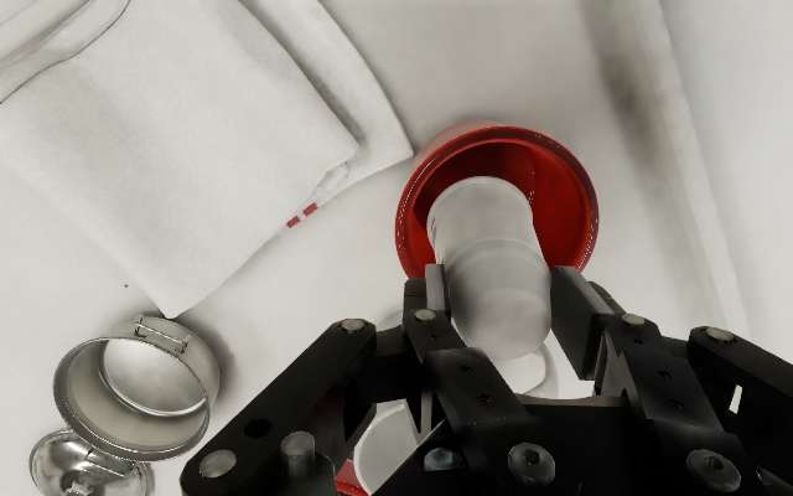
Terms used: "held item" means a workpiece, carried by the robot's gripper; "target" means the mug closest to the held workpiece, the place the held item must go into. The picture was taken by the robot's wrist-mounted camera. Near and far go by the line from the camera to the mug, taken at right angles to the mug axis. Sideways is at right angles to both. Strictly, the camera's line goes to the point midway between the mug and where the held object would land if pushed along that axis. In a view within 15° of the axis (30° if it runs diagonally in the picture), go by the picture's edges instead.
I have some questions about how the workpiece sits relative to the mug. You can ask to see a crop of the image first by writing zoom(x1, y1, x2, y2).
zoom(280, 20, 650, 390)
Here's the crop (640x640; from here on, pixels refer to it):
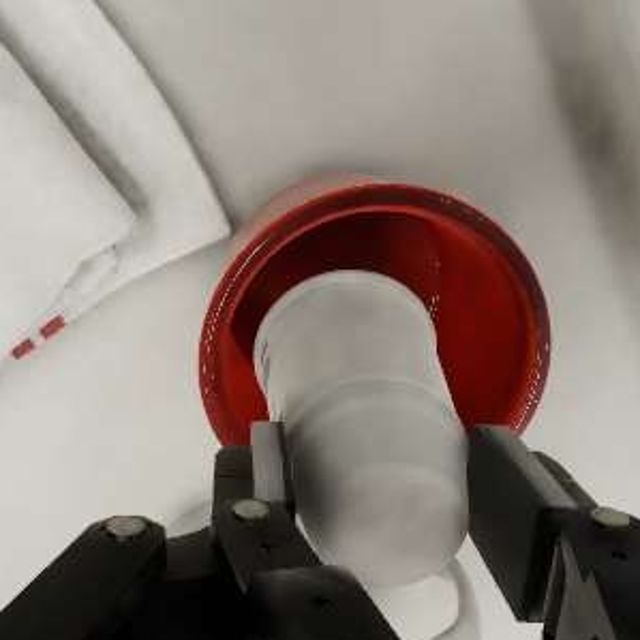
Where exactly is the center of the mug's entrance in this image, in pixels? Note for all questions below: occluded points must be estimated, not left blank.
(371, 365)
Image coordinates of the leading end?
(343, 353)
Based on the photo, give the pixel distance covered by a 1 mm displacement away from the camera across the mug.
3.6
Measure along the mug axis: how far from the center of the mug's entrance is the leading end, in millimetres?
4 mm
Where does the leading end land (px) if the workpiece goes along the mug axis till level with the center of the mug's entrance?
(341, 347)
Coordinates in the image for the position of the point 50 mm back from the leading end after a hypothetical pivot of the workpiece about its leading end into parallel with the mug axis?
(381, 434)
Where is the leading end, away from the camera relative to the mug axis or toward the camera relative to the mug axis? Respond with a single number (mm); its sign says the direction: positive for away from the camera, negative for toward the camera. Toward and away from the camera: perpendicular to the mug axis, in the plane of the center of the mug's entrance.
-8
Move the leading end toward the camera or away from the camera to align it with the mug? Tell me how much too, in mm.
Away, 8 mm
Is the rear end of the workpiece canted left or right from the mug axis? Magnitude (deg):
Left, 5°
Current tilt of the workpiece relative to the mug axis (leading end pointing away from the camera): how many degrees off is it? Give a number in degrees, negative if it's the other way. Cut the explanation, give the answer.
-7
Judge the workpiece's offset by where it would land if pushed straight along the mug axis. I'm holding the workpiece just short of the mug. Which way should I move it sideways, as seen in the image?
Right.
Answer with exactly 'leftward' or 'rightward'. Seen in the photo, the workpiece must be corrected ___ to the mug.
rightward
